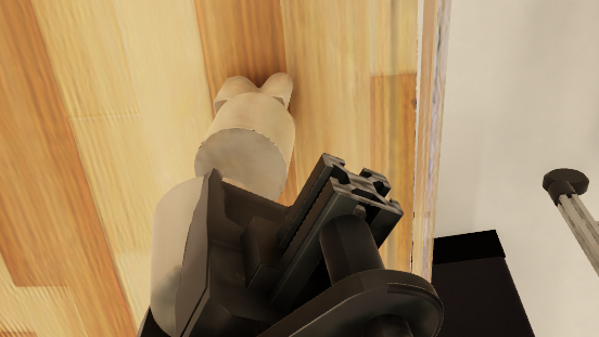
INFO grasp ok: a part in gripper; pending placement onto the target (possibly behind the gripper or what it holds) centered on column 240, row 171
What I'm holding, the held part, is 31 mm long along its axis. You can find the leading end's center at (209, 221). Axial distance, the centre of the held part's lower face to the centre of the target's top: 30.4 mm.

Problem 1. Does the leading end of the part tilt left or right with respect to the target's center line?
left

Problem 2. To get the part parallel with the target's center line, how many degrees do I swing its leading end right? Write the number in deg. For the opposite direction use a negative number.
16

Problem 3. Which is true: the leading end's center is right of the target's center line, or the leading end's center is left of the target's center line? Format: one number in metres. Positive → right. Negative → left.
-0.0033

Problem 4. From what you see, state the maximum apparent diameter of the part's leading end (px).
112 px

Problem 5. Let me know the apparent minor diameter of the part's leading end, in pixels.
89 px

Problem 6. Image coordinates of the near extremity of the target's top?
(255, 130)

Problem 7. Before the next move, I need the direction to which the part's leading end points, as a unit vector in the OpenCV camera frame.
[-0.11, -0.63, 0.77]

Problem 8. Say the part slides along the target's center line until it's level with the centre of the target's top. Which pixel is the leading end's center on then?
(229, 168)

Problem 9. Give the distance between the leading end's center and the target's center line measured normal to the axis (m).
0.0033 m
